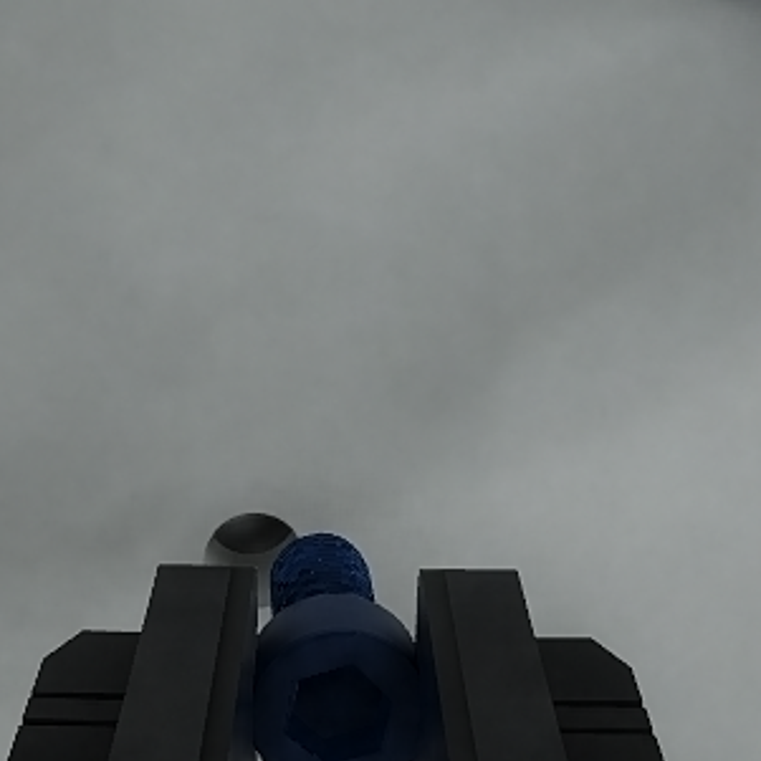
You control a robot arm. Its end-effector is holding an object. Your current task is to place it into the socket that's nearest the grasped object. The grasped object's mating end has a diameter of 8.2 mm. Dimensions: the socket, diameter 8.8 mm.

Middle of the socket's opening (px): (254,561)
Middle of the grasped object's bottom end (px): (320,580)
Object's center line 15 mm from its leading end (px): (329,649)
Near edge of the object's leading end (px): (315,532)
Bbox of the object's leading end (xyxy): [269, 533, 370, 626]
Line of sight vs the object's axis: 20°
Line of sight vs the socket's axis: 20°
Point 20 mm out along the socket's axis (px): (260,647)
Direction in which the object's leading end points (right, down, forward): [-0.05, -0.30, 0.95]
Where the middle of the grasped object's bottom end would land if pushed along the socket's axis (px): (309,506)
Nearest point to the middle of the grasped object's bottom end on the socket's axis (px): (259,640)

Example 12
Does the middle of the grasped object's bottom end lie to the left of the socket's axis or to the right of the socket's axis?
Right

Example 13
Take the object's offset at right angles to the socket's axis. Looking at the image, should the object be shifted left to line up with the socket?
Yes

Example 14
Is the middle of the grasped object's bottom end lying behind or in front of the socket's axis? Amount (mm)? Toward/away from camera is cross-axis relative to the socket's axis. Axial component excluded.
4.6 mm in front

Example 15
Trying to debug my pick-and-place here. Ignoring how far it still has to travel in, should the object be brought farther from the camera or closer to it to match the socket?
Farther
